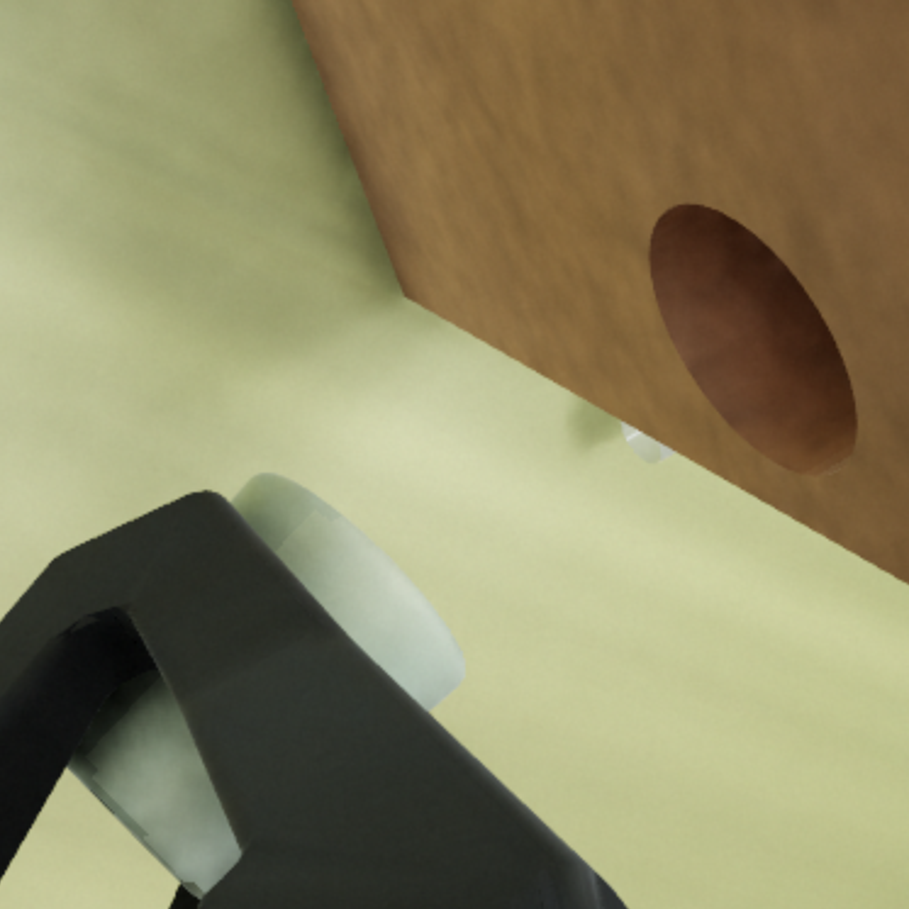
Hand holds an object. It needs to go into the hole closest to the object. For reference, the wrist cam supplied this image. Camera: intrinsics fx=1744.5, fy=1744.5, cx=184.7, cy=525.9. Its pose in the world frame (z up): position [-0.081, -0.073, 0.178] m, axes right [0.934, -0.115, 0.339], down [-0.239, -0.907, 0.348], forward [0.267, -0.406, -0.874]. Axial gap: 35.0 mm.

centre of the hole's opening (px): (747, 342)
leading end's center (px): (362, 572)
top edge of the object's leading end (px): (259, 468)
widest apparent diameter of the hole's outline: 312 px
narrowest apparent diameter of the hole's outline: 142 px
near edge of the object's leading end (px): (391, 554)
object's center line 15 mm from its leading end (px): (221, 714)
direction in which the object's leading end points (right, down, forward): [0.71, -0.69, 0.16]
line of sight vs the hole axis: 64.3°
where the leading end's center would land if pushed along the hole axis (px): (743, 341)
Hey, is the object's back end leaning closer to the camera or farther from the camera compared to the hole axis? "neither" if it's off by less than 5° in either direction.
neither
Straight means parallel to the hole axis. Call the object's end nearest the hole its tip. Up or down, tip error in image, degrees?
Up 13.6°
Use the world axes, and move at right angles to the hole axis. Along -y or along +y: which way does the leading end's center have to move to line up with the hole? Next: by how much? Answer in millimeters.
0.1 mm +y
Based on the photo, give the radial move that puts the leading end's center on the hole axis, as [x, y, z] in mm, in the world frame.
[0.0, 0.1, 0.5]
